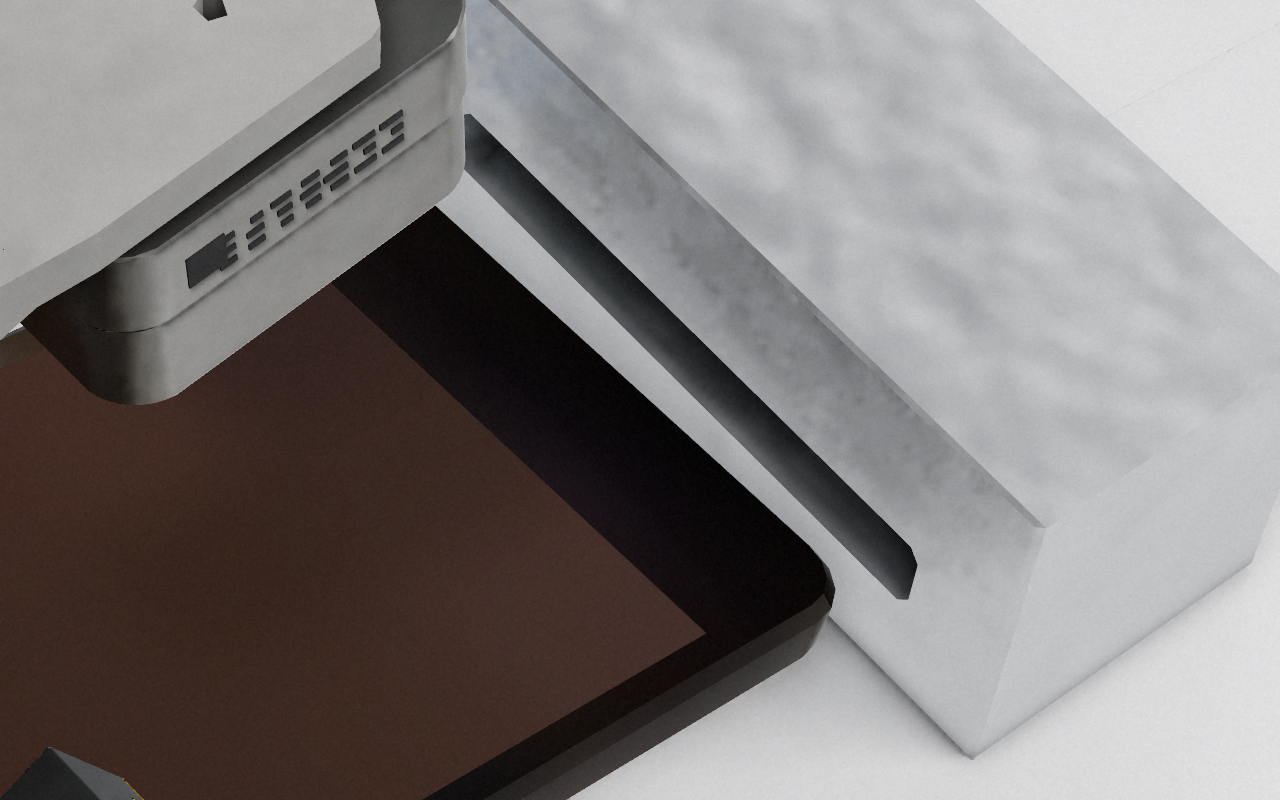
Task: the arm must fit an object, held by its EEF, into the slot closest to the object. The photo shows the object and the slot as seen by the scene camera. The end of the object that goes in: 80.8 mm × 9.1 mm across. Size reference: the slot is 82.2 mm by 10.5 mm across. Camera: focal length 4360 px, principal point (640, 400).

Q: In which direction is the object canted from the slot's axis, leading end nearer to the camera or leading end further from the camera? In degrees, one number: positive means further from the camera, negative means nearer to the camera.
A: 13

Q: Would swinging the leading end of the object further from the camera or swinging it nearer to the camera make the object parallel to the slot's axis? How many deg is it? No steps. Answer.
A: Nearer, 13°

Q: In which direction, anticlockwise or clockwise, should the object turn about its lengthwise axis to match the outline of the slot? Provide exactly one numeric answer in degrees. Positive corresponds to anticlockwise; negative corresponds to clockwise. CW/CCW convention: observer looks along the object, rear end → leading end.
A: 0

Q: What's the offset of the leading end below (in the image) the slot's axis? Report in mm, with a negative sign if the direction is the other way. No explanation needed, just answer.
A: -0.2

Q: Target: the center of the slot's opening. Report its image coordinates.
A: (678, 350)

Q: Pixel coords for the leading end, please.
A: (611, 390)

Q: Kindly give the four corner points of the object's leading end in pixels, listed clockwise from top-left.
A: (411, 171), (845, 565), (821, 618), (393, 225)

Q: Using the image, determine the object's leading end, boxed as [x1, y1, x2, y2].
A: [393, 171, 845, 618]

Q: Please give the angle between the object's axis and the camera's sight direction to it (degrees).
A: 50°

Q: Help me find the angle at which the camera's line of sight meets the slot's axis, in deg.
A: 62°

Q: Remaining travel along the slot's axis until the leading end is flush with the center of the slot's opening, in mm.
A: 10.3 mm

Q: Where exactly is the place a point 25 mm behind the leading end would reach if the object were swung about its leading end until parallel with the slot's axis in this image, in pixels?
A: (445, 492)

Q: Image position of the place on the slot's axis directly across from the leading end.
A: (612, 391)

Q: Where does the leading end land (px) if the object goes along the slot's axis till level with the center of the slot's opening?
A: (678, 348)
